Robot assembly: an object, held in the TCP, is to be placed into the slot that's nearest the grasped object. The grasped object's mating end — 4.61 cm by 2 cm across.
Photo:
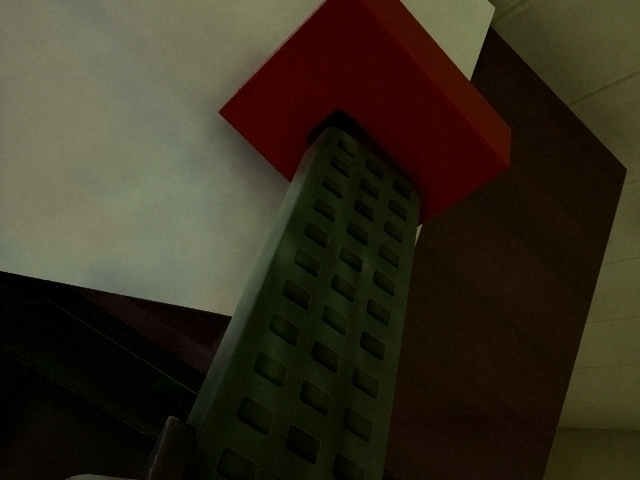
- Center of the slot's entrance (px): (363, 167)
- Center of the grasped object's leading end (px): (363, 170)
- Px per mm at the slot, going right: 2.6
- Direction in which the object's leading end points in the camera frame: [0.20, -0.61, 0.77]
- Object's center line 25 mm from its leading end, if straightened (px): (349, 204)
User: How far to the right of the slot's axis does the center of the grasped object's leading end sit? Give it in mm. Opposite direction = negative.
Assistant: 0.4
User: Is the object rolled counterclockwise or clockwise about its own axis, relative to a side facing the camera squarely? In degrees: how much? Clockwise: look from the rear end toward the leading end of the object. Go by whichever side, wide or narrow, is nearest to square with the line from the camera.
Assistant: 25° clockwise
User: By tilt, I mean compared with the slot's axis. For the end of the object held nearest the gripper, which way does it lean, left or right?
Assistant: right
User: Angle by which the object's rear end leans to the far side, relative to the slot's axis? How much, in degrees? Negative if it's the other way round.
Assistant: 1
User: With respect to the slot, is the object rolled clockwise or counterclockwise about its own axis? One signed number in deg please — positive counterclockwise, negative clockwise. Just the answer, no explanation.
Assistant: 7
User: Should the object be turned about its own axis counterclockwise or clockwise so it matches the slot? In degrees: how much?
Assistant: 7° clockwise
